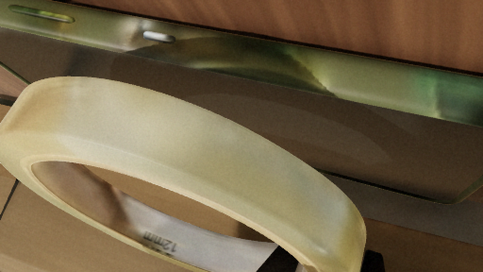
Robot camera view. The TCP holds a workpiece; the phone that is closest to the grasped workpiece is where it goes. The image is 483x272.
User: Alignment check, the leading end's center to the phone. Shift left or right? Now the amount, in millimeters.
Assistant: left, 0.7 mm
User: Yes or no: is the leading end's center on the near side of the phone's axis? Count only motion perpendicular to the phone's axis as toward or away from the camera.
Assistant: yes
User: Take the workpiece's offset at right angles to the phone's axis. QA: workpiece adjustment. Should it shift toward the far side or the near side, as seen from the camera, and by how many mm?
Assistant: Far side, 8.7 mm
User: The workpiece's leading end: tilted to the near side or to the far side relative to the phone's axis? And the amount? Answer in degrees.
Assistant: far side, 11°
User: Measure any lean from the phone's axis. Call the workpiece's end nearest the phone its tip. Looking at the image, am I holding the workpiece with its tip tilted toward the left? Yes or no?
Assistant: No
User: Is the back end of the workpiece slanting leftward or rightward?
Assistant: It slants leftward.
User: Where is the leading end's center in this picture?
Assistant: [186, 184]
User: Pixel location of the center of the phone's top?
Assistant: [208, 116]
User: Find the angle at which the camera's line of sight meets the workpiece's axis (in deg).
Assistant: 72°
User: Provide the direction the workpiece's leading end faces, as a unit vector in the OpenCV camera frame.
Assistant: [0.33, -0.84, 0.43]
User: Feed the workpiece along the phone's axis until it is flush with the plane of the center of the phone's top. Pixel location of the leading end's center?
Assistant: [212, 109]
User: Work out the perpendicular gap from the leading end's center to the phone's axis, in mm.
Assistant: 8.7 mm
